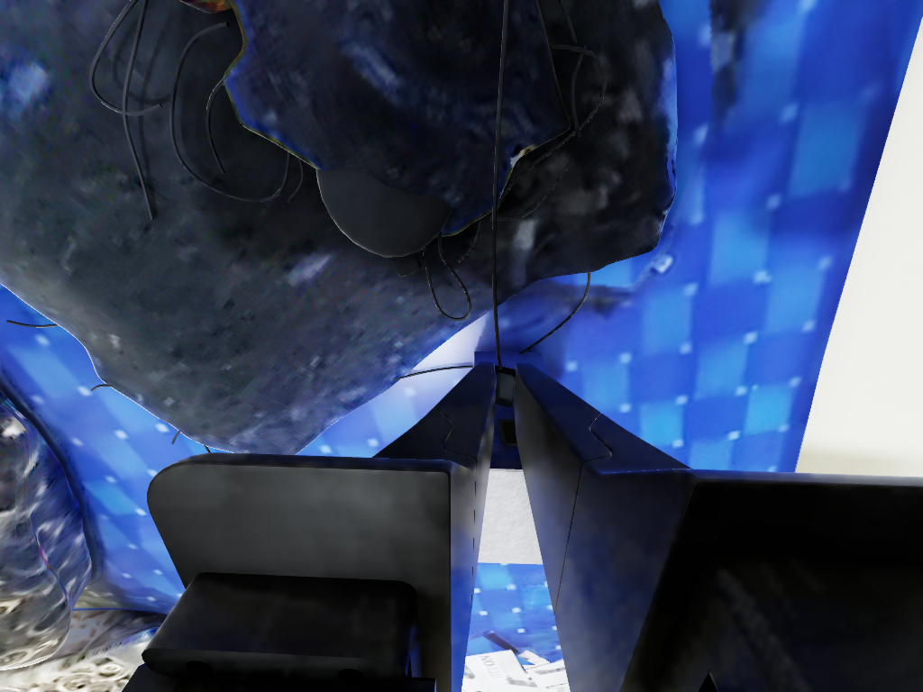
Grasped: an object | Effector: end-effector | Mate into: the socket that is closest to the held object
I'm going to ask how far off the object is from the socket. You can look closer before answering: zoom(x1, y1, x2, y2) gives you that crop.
zoom(380, 270, 580, 470)
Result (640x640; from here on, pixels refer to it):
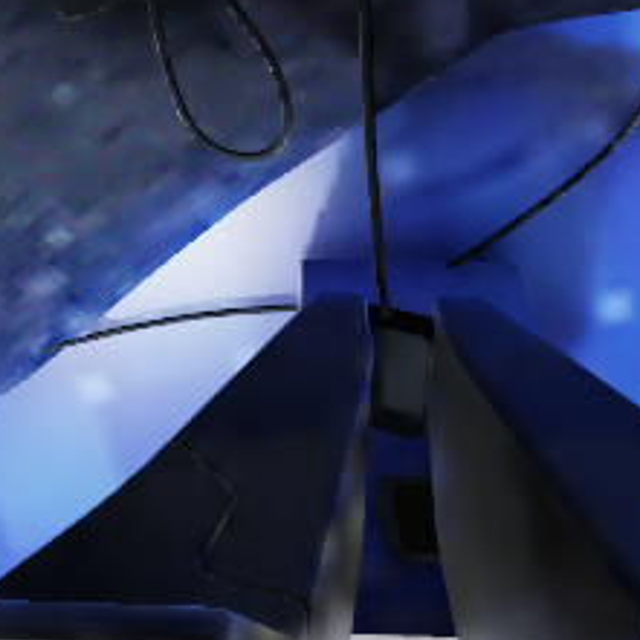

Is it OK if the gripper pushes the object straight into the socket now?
Not yet. Roll the object 23° counterclockwise, as seen from its back end. Shift the object 7.7 mm right and 5.0 mm towards the camera. Then slide it straight in.

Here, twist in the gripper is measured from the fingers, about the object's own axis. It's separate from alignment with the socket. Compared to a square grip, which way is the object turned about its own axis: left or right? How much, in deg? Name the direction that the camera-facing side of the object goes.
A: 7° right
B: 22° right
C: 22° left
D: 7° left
C

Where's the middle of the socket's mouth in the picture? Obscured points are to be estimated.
(469, 519)

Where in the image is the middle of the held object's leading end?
(389, 424)

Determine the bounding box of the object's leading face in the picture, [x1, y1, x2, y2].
[346, 404, 432, 444]

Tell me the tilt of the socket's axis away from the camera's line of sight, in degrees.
49°

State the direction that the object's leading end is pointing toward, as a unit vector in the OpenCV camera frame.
[-0.01, 0.88, 0.47]

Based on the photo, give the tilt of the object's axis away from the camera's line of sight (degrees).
54°

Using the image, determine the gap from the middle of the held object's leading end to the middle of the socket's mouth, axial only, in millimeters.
5.3 mm

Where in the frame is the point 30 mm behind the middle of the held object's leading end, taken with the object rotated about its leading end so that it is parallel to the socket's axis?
(413, 112)

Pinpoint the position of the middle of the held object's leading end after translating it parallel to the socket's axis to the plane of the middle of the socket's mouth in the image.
(385, 471)
